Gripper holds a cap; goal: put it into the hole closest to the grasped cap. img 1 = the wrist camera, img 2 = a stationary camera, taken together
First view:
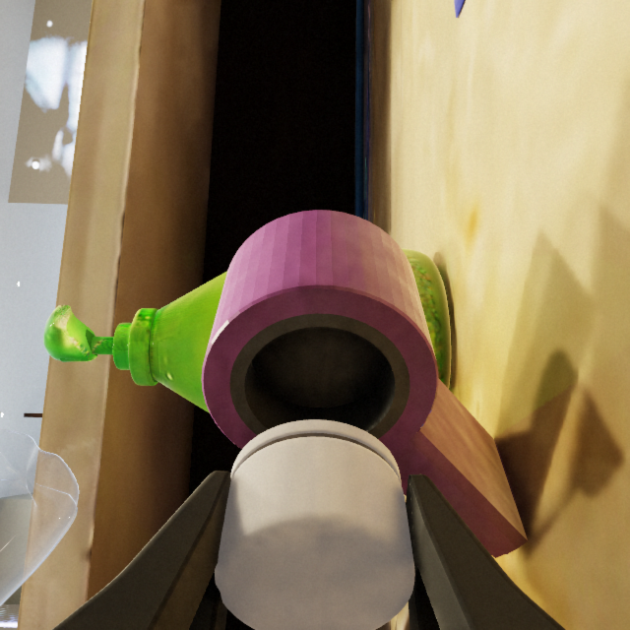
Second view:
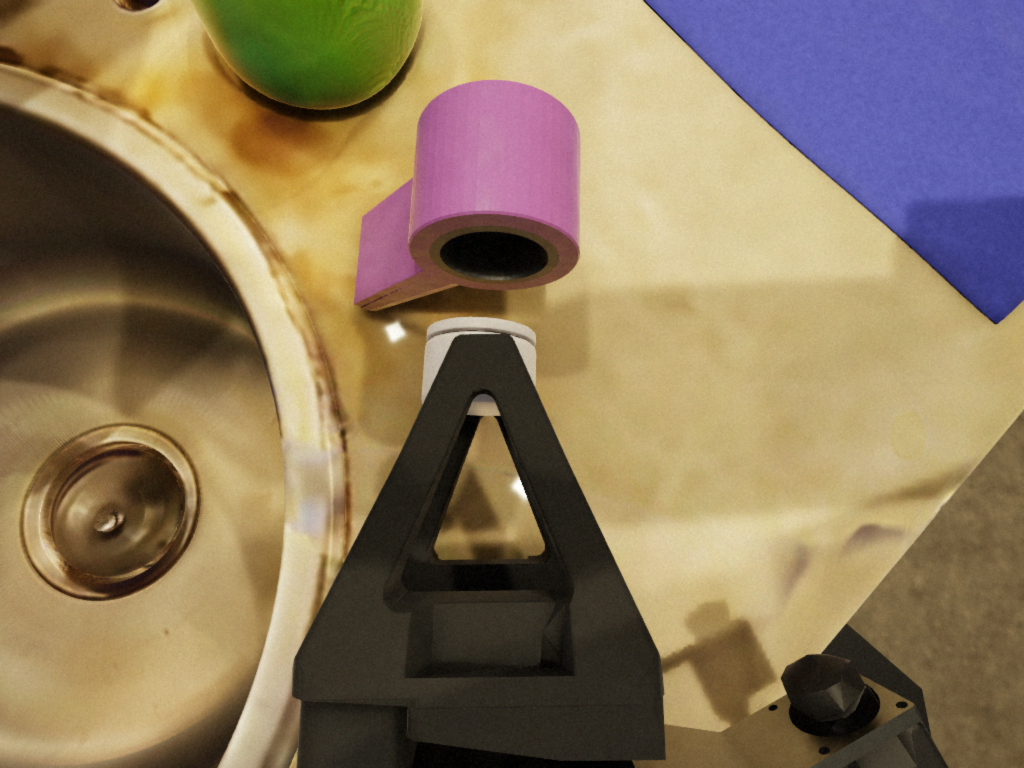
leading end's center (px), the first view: (315, 482)
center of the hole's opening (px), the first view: (319, 389)
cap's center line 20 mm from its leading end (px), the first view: (314, 580)
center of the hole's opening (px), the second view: (494, 258)
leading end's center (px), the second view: (481, 334)
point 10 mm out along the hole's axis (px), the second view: (493, 290)
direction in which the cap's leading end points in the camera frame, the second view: [0.03, -0.98, 0.19]
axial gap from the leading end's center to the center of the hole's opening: 23 mm
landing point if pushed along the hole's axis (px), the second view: (485, 257)
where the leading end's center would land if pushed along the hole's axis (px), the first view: (316, 399)

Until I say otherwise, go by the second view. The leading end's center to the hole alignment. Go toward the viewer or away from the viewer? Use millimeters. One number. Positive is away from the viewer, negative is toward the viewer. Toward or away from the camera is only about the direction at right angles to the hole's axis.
1

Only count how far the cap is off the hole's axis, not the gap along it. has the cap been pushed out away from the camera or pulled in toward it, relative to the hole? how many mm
pulled in toward the camera, 1 mm
